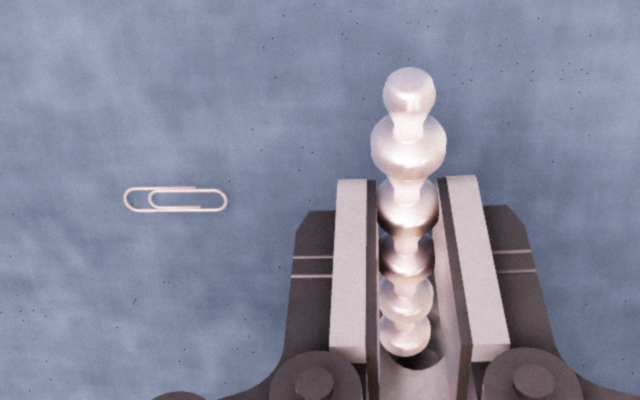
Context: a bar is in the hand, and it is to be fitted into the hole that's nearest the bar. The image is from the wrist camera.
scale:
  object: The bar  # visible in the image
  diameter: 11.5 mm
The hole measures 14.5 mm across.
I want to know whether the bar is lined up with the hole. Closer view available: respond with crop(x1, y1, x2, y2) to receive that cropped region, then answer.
crop(270, 200, 470, 400)
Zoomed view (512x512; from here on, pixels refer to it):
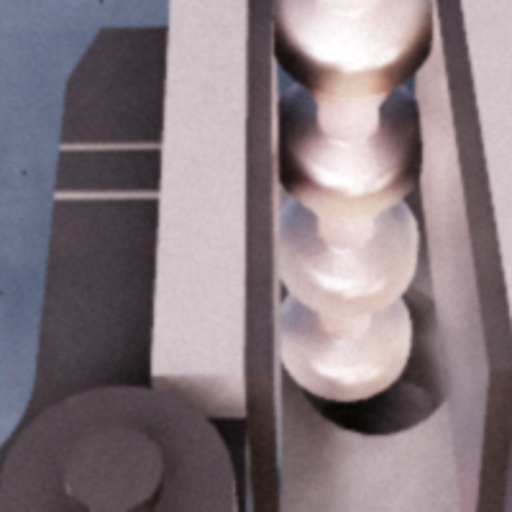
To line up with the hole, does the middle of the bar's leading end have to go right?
yes
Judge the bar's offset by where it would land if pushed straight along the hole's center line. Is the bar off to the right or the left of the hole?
It's off to the left.
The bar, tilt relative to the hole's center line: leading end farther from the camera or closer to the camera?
closer
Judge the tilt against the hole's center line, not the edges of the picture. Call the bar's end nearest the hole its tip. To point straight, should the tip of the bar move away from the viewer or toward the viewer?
away
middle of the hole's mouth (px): [375, 354]
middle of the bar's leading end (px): [343, 344]
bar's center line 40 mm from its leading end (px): [348, 92]
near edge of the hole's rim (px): [384, 435]
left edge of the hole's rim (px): [293, 362]
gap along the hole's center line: 0.23 cm
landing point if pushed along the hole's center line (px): [344, 352]
